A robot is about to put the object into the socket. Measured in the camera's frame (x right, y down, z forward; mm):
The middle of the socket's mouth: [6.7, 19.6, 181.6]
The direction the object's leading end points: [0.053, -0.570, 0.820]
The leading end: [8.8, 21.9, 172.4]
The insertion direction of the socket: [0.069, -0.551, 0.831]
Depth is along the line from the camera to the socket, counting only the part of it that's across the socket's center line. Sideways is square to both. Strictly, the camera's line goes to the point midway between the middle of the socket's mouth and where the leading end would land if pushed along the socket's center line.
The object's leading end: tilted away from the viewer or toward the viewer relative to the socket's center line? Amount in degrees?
1.2° toward
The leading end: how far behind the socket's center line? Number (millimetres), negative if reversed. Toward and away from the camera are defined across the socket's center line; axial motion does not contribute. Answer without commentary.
-3.2
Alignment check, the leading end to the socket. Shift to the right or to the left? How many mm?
2.7 mm left
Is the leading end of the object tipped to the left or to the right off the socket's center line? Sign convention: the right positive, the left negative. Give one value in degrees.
-1.0
